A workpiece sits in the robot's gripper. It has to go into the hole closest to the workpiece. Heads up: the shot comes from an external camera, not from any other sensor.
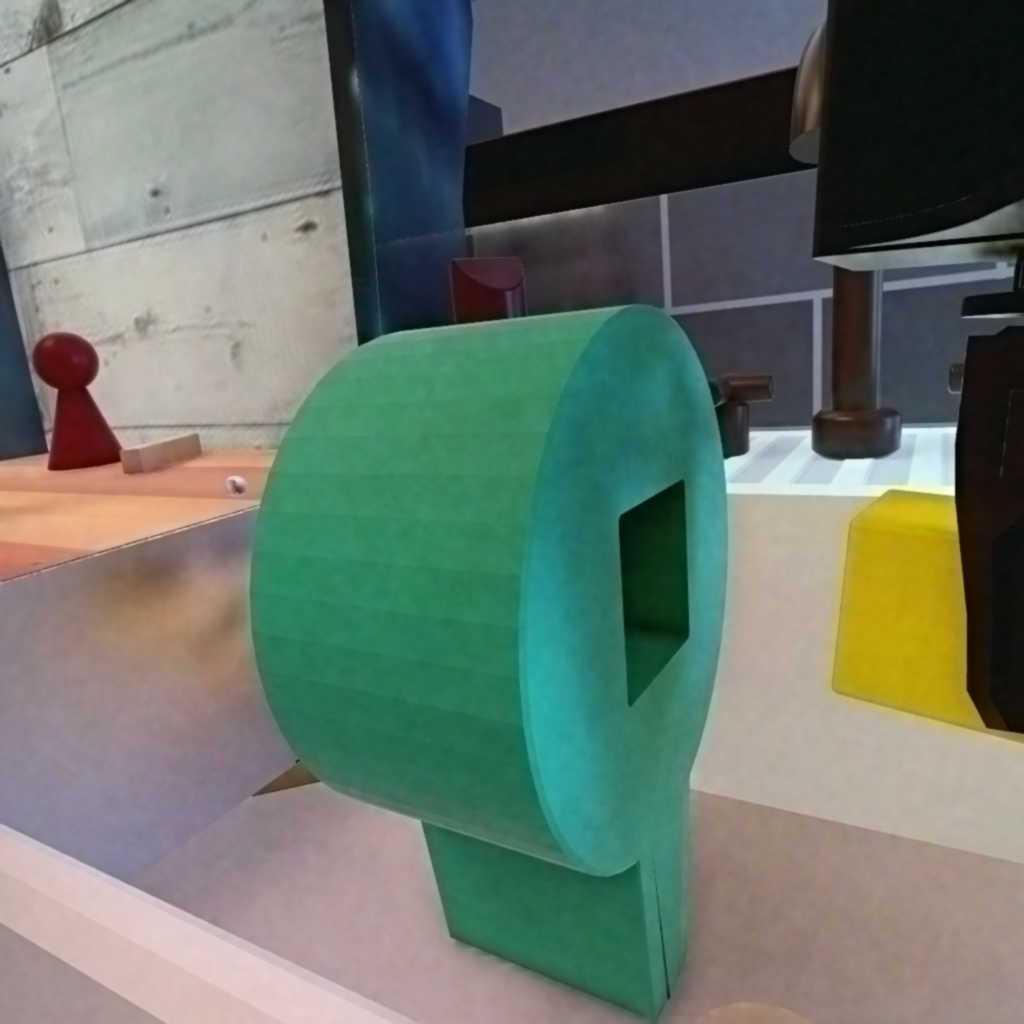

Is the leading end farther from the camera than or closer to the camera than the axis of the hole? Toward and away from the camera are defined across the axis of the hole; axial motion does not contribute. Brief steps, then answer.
Leading end at (859,584), hole at (658,584)
Gap along the axis ≈ 33.5 mm
Pushed straight in, it lands at (664,568)
Its miss has a component of 4.3 px farther from the camera
Scale that way ≈ 1.77 px/mm
Offset = 4.3 / 1.77 = 2.4 mm
So: farther
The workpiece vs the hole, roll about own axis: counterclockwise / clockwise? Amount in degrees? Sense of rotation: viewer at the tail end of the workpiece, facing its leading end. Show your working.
Across its leading end, its midline runs from (850,662) to (869,501)
Matched to the hole, that would run from (850,661) to (868,501)
So it's rolled about 2° clockwise
So: clockwise, 2°
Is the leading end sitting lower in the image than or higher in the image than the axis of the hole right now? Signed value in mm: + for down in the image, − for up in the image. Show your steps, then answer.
Leading end at (859,584), hole at (658,584)
Gap along the axis ≈ 33.5 mm
Pushed straight in, it lands at (664,568)
Its miss has a component of 16.4 px up in the image
Scale that way ≈ 5.35 px/mm
Offset = 16.4 / 5.35 = 3.1 mm
So: -3.1
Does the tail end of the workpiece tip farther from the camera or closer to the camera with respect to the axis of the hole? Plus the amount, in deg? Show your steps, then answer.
If it were straight, the workpiece would be seen about 85° from end-on
It's seen about 80° from end-on
Its tail end leans 85 - 80 = 5° closer to the camera, so its leading end points farther from the camera
So: closer, 5°
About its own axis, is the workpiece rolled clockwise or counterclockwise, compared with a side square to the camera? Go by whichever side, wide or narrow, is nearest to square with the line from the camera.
counterclockwise
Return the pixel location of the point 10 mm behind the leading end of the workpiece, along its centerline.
(928,596)
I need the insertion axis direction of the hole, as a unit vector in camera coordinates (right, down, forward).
[-0.86, -0.04, 0.51]
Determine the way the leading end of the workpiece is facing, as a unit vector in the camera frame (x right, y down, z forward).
[-0.80, -0.14, 0.58]
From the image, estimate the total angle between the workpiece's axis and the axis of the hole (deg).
8°
